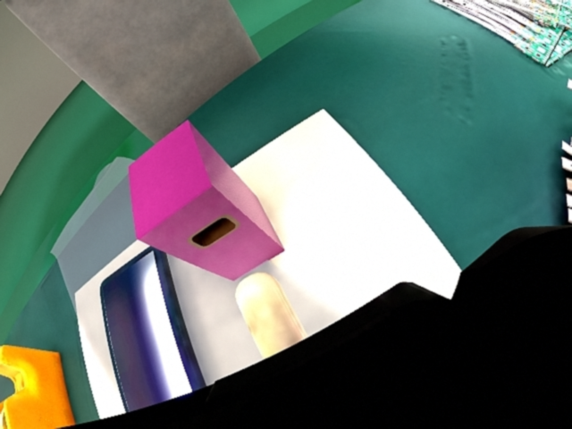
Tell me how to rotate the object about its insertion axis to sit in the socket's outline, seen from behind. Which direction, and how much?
Counterclockwise, 5 degrees

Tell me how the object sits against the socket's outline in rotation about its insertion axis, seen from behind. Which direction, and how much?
Clockwise, 5 degrees

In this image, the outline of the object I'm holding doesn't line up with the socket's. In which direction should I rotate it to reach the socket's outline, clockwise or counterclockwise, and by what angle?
Counterclockwise, 5°.

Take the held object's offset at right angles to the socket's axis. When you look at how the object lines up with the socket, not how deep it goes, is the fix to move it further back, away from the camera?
Yes

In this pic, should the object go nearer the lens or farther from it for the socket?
Farther

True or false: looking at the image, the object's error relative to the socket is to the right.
True

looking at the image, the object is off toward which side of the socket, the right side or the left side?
the right side

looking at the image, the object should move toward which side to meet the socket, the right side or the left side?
the left side
